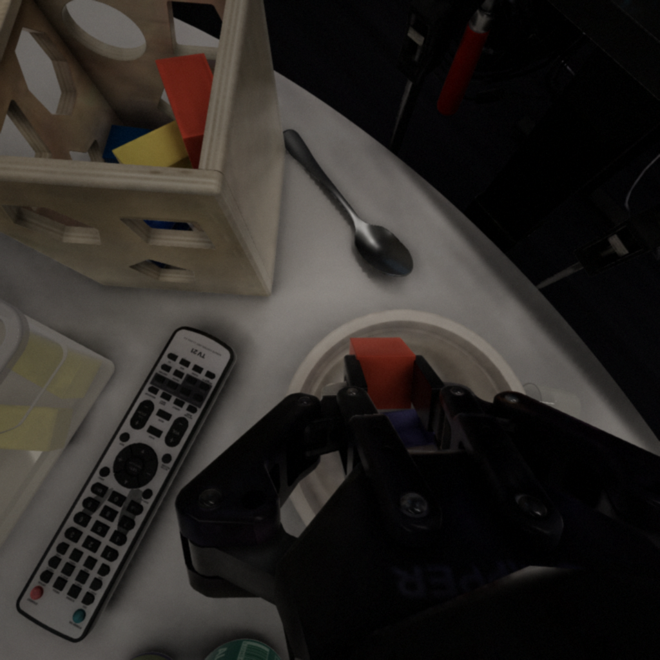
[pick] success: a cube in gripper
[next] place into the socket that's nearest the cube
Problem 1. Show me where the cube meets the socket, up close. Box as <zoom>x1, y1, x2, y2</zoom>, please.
<zoom>310, 320, 480, 490</zoom>
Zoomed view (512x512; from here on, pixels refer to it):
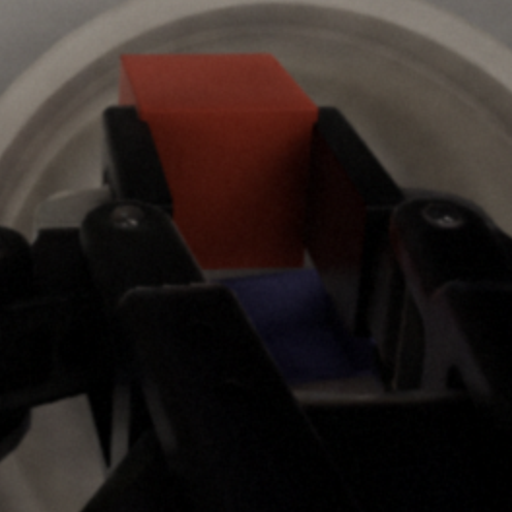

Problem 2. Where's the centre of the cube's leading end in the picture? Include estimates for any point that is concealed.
(203, 230)

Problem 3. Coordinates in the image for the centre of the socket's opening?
(277, 324)

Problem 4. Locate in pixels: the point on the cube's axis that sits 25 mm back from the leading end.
(209, 101)

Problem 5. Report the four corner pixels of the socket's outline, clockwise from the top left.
(182, 287), (329, 271), (388, 367), (216, 387)

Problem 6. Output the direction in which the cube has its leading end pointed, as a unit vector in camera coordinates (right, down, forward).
[-0.01, 0.96, 0.27]

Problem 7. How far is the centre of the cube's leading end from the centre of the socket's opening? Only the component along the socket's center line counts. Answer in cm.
2.0 cm

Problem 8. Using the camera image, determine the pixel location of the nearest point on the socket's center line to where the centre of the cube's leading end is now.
(276, 232)

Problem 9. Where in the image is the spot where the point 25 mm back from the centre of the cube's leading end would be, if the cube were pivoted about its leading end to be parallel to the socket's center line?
(198, 105)

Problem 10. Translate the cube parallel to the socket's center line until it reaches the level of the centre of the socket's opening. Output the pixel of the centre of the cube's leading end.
(206, 321)

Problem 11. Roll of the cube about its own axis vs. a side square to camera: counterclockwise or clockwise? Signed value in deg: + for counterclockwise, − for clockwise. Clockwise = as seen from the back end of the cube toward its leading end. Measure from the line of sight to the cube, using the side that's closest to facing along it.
13

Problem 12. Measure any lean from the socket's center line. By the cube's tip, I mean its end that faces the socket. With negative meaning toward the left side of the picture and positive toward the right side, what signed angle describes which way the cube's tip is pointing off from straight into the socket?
-4°

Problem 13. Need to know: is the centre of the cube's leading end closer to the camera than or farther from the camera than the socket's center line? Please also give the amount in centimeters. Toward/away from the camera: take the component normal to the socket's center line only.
0.0 cm

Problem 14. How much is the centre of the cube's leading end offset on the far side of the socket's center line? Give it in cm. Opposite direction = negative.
0.0

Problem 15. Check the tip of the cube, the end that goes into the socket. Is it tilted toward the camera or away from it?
Toward the camera

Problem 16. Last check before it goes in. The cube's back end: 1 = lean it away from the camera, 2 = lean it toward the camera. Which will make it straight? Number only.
2

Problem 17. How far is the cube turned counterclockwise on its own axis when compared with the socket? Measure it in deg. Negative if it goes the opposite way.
-1

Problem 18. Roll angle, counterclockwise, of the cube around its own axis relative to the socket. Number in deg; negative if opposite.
-1
